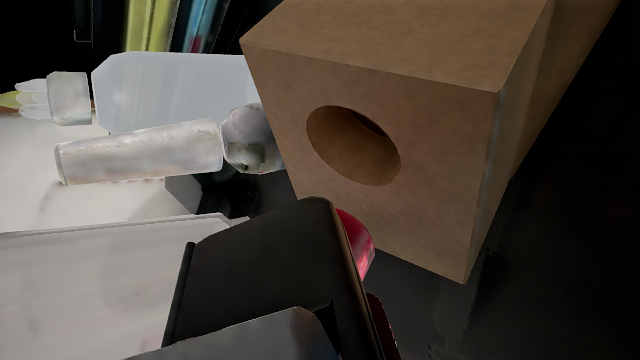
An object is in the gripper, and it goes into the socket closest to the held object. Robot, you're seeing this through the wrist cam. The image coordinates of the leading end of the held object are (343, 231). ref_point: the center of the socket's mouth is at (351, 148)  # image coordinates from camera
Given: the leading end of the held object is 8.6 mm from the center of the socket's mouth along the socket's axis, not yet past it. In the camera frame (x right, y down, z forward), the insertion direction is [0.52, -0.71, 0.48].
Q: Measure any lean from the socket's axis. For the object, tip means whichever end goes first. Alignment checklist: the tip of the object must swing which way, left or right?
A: left
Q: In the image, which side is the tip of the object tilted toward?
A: Right
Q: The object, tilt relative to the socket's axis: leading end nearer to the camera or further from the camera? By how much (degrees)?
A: Further, 8.5 degrees
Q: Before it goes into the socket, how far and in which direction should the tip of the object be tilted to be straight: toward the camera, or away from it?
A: 8.5° toward the camera
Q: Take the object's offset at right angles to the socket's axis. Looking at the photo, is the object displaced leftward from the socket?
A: No
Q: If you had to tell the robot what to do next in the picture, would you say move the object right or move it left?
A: I'd say move it left.
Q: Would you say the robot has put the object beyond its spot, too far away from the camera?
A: Yes
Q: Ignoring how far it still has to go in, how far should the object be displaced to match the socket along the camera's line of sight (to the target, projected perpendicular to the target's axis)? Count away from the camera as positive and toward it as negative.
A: -9.5 mm
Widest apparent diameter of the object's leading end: 79 px
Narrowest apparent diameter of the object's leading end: 43 px
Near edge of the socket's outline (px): (368, 117)
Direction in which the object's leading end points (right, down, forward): [0.53, -0.60, 0.60]
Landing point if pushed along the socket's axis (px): (366, 195)
